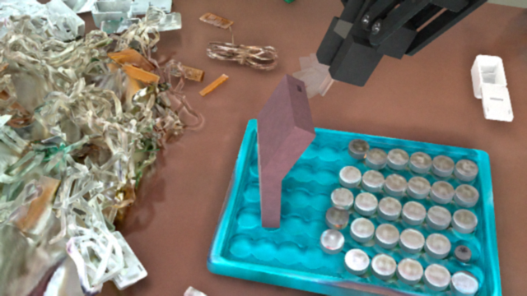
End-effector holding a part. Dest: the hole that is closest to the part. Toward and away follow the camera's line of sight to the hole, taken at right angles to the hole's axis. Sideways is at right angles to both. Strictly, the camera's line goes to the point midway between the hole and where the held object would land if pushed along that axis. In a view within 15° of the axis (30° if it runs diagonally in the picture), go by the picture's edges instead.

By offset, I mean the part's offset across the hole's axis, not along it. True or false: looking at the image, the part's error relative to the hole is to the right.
True
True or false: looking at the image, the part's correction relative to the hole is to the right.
False
